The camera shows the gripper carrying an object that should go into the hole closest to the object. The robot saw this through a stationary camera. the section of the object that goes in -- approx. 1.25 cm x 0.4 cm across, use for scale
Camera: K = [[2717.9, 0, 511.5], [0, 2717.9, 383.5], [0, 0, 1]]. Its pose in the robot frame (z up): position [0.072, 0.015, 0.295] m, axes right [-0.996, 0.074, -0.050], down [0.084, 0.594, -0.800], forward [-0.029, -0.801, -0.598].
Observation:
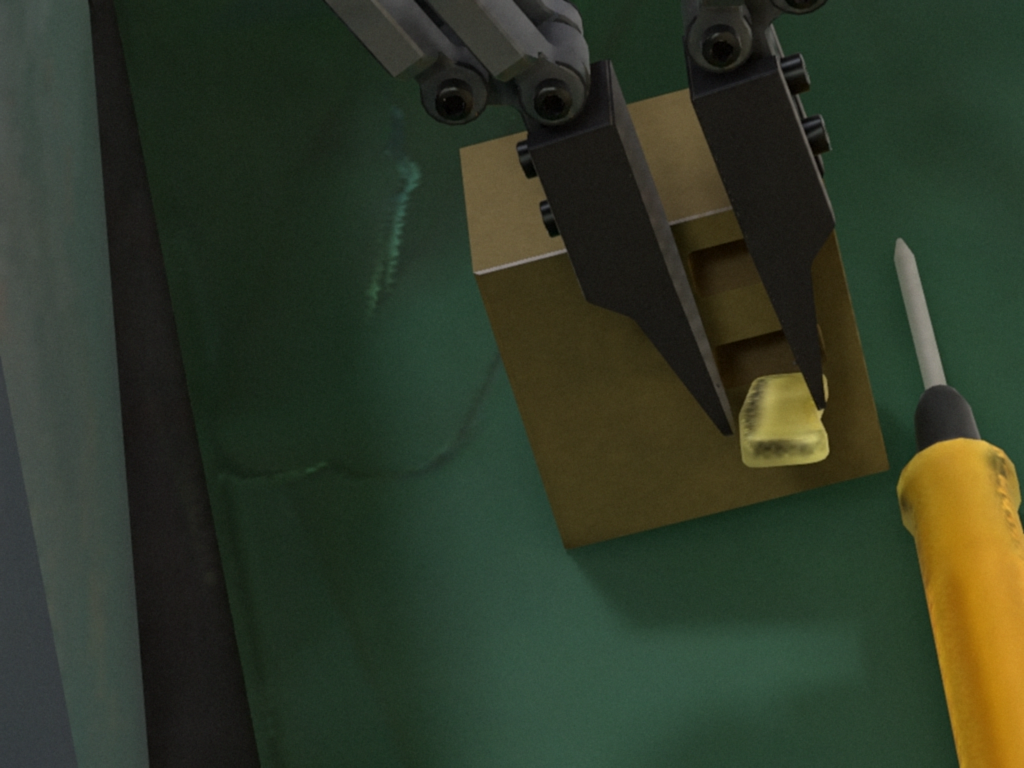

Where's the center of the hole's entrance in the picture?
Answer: [770, 355]
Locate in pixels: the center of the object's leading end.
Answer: [789, 384]
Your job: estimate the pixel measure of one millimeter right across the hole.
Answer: 6.3
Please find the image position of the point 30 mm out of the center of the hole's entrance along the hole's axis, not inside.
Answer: [800, 472]
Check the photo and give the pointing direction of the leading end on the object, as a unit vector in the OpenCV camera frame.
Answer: [0.15, -0.28, 0.95]
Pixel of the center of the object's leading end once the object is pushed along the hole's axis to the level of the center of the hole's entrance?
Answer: [779, 345]
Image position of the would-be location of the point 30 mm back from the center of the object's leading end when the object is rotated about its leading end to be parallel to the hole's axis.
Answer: [821, 506]
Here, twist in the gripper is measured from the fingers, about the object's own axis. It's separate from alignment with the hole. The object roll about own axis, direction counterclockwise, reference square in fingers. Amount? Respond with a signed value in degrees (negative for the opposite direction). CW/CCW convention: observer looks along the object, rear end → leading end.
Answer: -11
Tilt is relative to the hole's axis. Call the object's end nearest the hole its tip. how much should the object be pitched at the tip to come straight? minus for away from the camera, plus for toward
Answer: +23°
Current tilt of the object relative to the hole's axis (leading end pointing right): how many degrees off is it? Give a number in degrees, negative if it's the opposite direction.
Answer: 7
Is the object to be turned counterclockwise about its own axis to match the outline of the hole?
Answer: yes
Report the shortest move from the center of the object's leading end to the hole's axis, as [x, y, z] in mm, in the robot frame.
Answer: [1.5, 0.0, -1.8]
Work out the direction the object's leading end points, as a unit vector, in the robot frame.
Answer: [-0.20, -0.92, -0.35]
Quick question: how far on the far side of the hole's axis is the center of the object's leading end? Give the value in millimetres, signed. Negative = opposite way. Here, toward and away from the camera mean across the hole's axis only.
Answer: -1
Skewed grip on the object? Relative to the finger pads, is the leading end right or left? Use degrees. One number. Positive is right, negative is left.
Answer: 3
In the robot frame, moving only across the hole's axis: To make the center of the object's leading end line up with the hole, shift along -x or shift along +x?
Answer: +x
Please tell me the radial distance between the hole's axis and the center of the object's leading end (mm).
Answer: 2 mm
